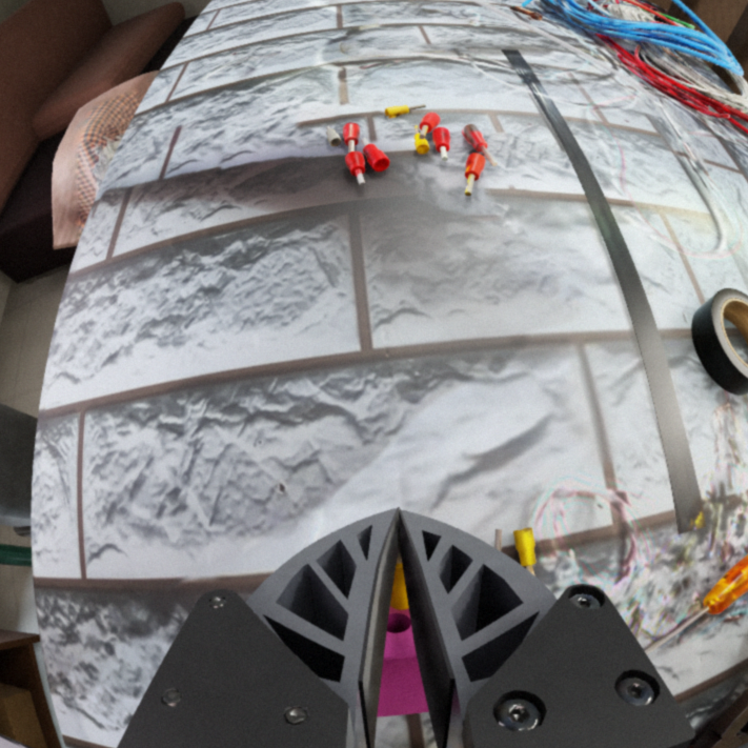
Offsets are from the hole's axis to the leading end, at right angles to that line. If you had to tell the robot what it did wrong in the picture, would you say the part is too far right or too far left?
I'd say it's too far right.

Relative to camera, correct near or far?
Near
